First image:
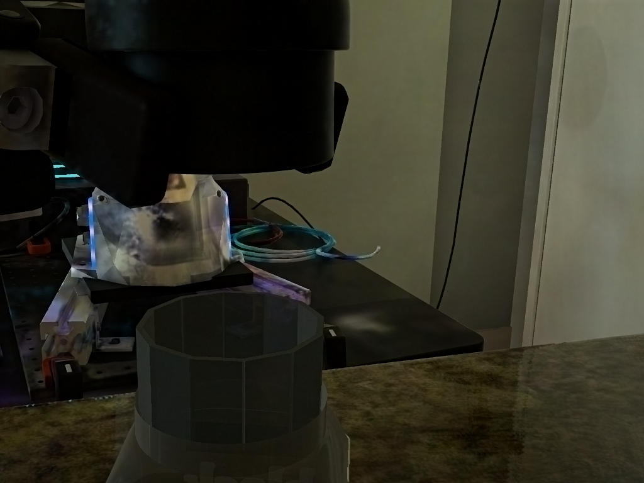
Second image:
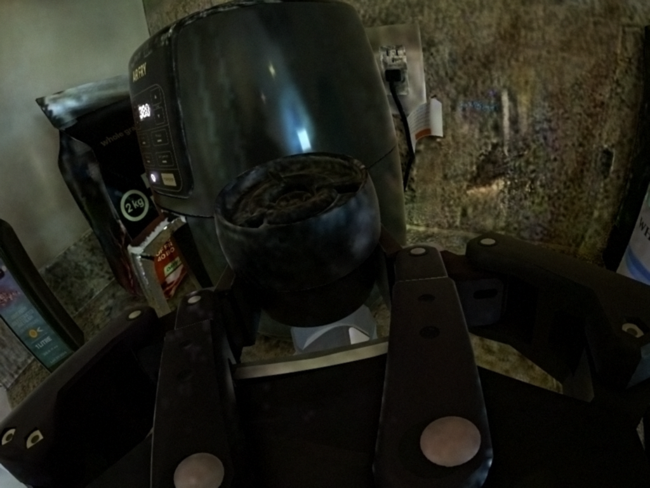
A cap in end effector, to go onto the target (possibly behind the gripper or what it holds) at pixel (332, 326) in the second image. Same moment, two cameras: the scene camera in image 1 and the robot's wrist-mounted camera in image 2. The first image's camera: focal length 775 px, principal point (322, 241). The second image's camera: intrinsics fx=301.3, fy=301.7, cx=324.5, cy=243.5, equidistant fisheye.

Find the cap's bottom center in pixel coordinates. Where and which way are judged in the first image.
(224, 158)
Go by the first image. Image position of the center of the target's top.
(232, 322)
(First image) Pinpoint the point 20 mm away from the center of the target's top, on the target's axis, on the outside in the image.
(232, 234)
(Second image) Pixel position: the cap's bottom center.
(314, 280)
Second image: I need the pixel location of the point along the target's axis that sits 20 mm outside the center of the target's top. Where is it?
(326, 297)
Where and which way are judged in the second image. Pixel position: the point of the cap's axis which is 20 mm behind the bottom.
(304, 239)
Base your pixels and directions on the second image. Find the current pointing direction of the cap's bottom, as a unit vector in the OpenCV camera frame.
[0.16, 0.78, 0.61]
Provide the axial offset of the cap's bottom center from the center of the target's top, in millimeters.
35.1
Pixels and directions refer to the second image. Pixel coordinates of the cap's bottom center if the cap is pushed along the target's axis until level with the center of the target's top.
(328, 335)
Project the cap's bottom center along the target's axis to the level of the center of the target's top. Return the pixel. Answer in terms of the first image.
(224, 313)
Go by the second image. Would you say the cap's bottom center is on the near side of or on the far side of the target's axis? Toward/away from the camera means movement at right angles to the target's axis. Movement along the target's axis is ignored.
near side
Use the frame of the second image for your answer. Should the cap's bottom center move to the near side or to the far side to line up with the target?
far side
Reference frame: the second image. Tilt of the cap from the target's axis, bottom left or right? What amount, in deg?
0.9 deg right
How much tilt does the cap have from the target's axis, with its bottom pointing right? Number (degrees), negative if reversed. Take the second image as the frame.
0.9
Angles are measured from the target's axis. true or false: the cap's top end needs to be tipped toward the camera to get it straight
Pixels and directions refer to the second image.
false
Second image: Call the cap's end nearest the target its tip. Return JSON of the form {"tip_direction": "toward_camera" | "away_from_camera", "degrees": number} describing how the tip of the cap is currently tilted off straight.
{"tip_direction": "away_from_camera", "degrees": 3.2}
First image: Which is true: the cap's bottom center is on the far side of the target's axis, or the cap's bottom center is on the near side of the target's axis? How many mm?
5.4 mm to the far side
